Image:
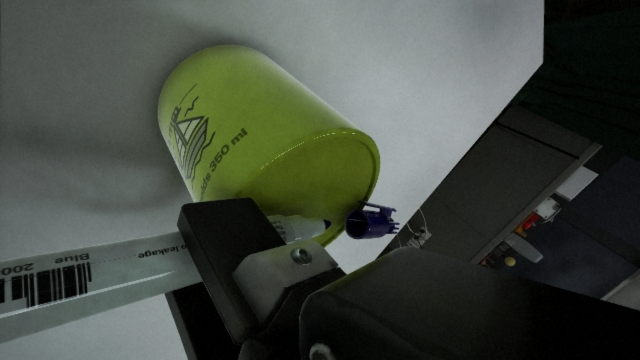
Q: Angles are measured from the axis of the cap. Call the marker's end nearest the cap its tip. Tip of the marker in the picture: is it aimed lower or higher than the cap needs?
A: higher
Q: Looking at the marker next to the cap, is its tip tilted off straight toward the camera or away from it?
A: Its tip is tilted off toward the camera.
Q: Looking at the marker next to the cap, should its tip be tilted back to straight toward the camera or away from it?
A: Its tip should be tilted back away from the camera.
